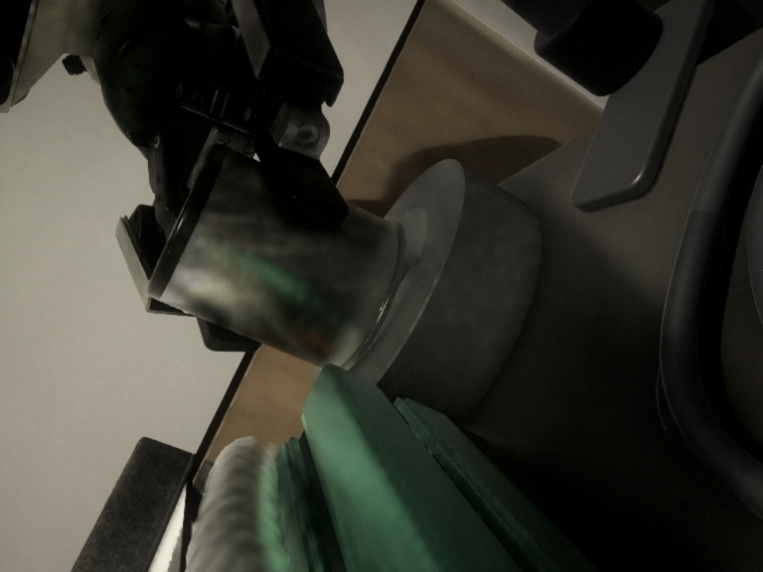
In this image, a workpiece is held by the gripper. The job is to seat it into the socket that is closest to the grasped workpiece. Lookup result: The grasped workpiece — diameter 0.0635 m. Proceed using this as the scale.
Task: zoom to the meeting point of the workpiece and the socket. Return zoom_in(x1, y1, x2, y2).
zoom_in(140, 40, 590, 490)
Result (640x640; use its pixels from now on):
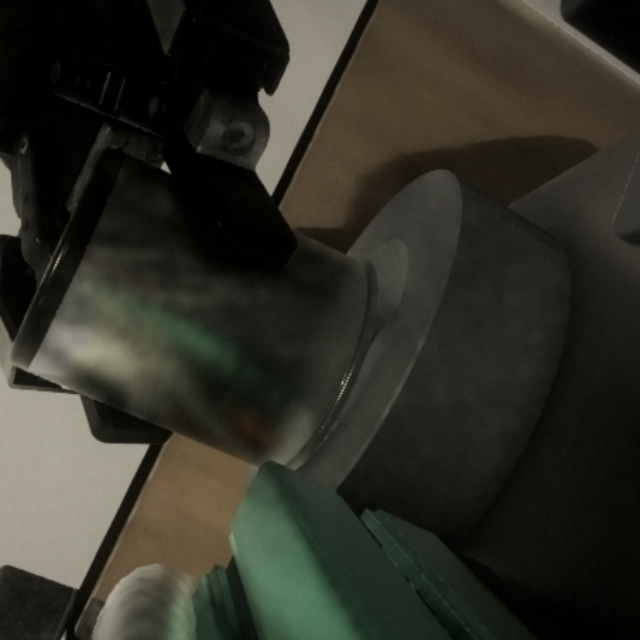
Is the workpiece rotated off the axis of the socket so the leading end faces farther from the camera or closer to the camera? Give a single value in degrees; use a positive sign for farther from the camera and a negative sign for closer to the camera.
5
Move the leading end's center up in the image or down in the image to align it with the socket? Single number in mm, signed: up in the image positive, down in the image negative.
6.8
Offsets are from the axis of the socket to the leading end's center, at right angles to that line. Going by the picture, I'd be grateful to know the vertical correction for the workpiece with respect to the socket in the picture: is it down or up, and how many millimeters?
Up, 6.8 mm
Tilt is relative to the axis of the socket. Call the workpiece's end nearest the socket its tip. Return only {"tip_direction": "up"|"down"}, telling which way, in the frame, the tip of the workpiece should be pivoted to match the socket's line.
{"tip_direction": "down"}
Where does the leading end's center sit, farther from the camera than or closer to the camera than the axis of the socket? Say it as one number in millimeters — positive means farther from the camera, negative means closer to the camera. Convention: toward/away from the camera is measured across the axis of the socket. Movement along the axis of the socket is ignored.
1.3
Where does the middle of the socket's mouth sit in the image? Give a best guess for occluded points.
(338, 349)
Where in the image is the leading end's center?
(314, 365)
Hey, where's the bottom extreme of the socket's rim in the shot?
(281, 461)
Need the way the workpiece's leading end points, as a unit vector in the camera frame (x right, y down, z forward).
[0.85, 0.39, 0.36]
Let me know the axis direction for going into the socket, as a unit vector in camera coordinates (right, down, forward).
[0.85, 0.44, 0.27]
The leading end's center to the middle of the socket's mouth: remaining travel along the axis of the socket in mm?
3.6 mm
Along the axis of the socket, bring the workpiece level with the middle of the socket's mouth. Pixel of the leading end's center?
(325, 371)
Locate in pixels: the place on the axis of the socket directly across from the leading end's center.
(327, 343)
